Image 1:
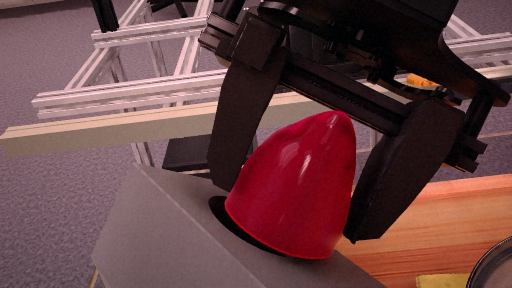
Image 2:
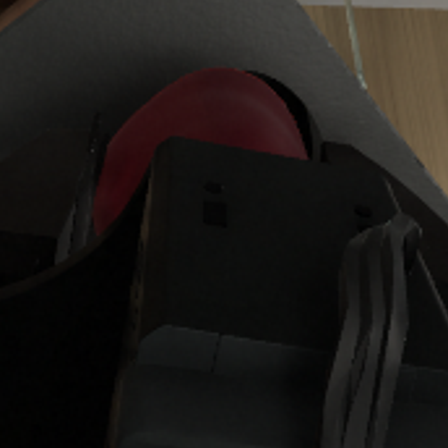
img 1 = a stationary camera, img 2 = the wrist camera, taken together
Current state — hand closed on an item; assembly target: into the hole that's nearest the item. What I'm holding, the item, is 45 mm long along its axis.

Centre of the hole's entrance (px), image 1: [263, 226]
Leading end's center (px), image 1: [276, 227]
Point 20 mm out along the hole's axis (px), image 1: [288, 175]
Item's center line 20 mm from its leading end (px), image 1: [302, 176]
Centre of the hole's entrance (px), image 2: [226, 184]
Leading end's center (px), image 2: [207, 177]
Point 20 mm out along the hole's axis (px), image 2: [233, 223]
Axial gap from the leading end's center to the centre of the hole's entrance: 2.2 mm
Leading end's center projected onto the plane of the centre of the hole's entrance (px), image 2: [207, 173]
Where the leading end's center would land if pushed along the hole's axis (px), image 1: [273, 233]

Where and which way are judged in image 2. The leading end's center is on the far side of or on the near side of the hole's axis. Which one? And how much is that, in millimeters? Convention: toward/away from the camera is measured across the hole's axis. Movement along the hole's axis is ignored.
2.9 mm to the near side

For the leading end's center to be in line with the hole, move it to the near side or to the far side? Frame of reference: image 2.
Far side

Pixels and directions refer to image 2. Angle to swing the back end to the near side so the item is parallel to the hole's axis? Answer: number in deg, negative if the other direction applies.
-1
